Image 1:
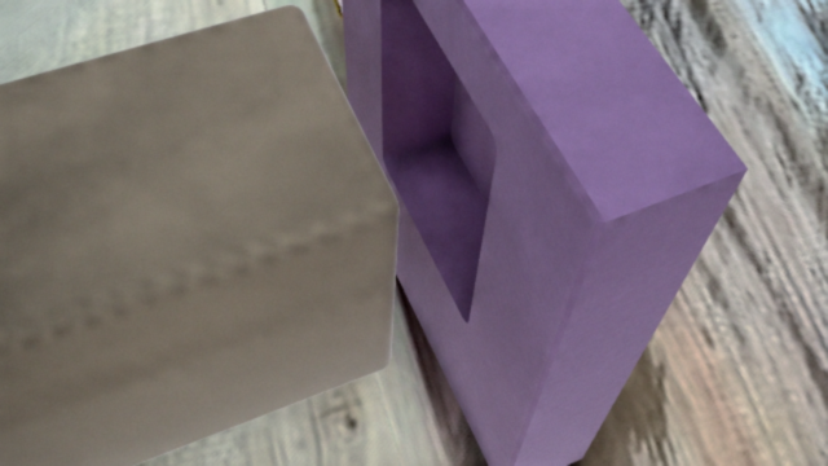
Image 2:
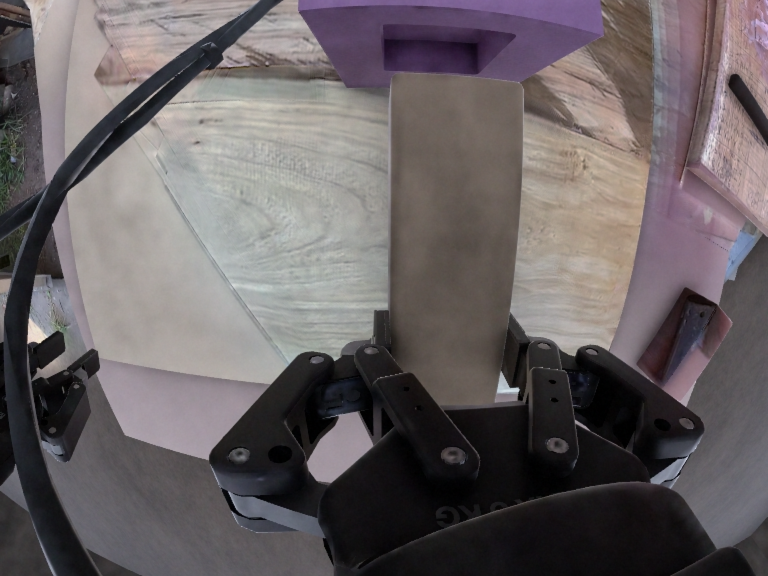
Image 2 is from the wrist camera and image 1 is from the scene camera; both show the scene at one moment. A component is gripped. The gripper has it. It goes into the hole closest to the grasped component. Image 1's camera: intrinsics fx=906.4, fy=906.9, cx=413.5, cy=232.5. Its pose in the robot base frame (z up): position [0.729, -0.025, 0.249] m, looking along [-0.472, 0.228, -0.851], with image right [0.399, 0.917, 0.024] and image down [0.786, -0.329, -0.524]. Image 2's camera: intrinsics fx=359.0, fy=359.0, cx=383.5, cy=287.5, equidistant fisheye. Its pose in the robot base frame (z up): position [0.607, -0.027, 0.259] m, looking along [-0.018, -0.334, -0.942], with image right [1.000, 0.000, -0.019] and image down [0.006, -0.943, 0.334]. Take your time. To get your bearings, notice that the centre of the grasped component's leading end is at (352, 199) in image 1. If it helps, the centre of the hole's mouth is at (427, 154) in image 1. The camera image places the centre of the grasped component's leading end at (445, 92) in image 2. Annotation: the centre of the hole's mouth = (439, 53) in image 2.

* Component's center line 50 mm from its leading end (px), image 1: (108, 281)
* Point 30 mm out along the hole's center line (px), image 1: (291, 200)
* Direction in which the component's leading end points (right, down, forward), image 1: [0.92, -0.32, 0.24]
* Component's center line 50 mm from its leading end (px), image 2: (443, 199)
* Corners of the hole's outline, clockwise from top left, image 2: (379, 24), (518, 34), (477, 74), (383, 70)
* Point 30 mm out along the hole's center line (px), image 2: (439, 116)
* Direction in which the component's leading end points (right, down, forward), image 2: [0.00, -0.95, -0.32]
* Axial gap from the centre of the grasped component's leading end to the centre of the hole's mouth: 18 mm
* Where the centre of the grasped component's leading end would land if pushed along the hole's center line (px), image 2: (444, 55)
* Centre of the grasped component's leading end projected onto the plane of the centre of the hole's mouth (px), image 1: (433, 171)
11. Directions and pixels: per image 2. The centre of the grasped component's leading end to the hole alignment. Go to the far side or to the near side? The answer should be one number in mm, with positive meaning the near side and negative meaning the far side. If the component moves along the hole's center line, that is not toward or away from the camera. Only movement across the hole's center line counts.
3
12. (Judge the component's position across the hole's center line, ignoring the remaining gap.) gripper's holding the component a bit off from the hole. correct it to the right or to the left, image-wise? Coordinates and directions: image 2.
to the left
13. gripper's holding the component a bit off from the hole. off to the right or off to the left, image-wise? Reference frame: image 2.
to the right
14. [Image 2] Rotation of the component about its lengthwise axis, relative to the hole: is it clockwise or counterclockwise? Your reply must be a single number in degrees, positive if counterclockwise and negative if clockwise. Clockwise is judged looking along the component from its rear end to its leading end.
-1.4
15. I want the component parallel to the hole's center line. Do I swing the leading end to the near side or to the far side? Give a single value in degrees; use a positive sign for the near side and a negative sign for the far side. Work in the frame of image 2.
0.6
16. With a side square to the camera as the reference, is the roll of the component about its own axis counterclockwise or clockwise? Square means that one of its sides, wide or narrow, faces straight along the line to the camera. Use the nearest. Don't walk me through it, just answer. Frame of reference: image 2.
Clockwise
